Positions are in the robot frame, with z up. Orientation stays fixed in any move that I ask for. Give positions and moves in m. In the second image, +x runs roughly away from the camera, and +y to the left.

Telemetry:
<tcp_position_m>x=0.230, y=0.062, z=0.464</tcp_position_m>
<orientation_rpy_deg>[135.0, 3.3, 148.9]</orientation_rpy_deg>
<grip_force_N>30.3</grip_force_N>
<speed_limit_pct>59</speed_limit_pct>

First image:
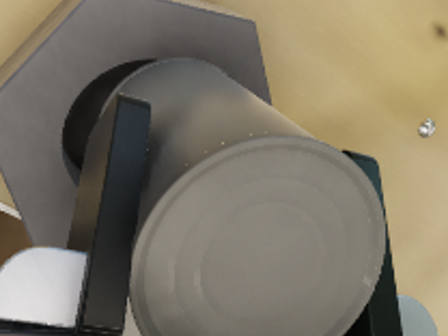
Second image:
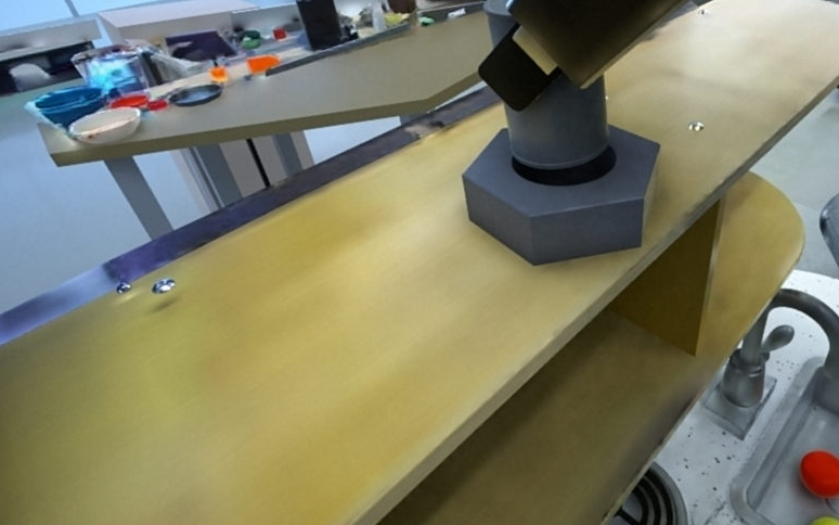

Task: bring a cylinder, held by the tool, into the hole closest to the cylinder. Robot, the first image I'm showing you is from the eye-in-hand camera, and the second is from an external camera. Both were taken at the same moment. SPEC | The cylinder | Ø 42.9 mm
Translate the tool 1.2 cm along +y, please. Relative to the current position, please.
x=0.000, y=0.012, z=0.000

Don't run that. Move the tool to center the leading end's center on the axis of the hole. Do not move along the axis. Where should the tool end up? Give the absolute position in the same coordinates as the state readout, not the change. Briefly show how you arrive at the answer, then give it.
Now at x=0.230, y=0.062, z=0.464
Move by x=-0.008, y=0.000, z=0.000
x: 0.230 - 0.008 = 0.222
y: 0.062 + 0.000 = 0.062
z: 0.464 + 0.000 = 0.464
=> x=0.222, y=0.062, z=0.464
